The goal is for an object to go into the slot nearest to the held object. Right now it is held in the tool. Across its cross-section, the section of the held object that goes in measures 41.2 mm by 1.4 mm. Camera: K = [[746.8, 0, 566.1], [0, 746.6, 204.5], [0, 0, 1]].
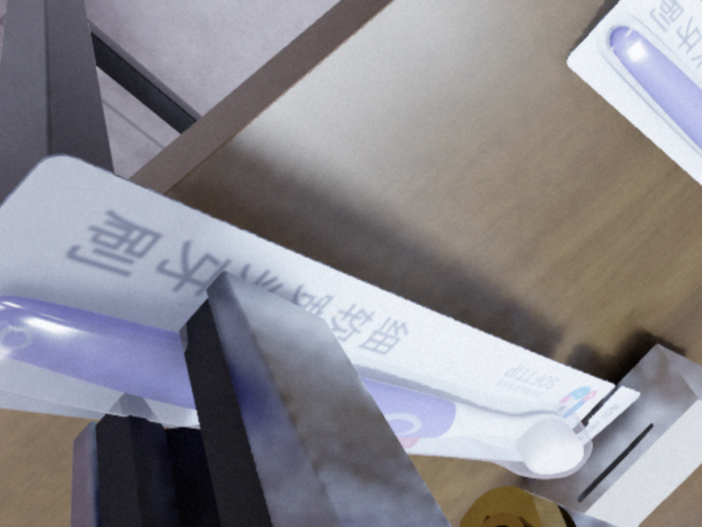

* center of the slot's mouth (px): (615, 463)
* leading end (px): (602, 428)
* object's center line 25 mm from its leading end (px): (575, 421)
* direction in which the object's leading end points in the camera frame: [0.42, 0.34, 0.84]
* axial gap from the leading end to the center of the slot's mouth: 3.4 mm
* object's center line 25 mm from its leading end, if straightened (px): (561, 415)
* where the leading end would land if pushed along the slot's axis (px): (607, 430)
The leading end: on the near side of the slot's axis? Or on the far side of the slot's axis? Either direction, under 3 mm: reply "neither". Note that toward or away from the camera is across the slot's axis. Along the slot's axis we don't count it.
far side
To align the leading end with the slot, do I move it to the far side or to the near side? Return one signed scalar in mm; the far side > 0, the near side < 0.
-7.4
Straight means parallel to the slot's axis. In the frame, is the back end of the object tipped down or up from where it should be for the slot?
down
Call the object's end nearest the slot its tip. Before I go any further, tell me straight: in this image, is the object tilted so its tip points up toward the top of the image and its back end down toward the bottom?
Yes
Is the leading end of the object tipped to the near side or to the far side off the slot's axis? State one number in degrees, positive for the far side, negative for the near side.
15
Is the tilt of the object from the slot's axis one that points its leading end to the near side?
no
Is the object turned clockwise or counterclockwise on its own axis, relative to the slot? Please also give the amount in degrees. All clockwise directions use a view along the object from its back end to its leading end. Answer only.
1 degree clockwise
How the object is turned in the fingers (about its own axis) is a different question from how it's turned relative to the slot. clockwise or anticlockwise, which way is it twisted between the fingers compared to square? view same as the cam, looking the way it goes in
clockwise
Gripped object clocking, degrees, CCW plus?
-8°
